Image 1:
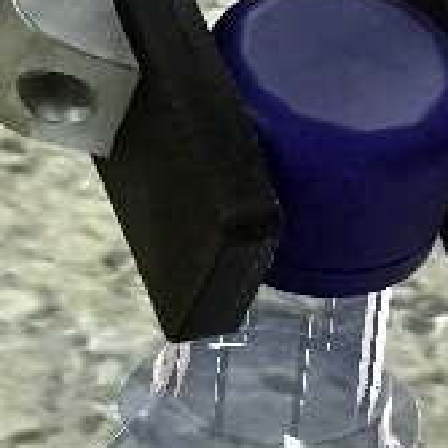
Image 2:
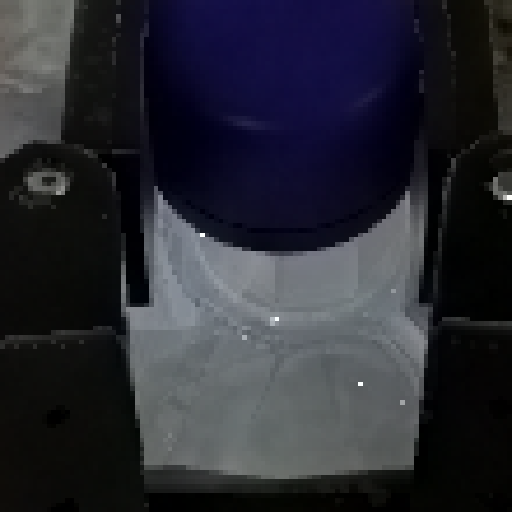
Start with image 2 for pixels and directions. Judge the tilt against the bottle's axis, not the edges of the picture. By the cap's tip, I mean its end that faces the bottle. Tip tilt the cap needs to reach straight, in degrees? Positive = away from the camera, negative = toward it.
+16°
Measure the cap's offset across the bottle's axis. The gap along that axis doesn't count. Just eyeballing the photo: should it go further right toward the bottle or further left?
It should go further right.
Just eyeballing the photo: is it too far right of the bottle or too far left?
It's too far left.
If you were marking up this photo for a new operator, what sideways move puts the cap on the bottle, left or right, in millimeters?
Right, 1.8 mm
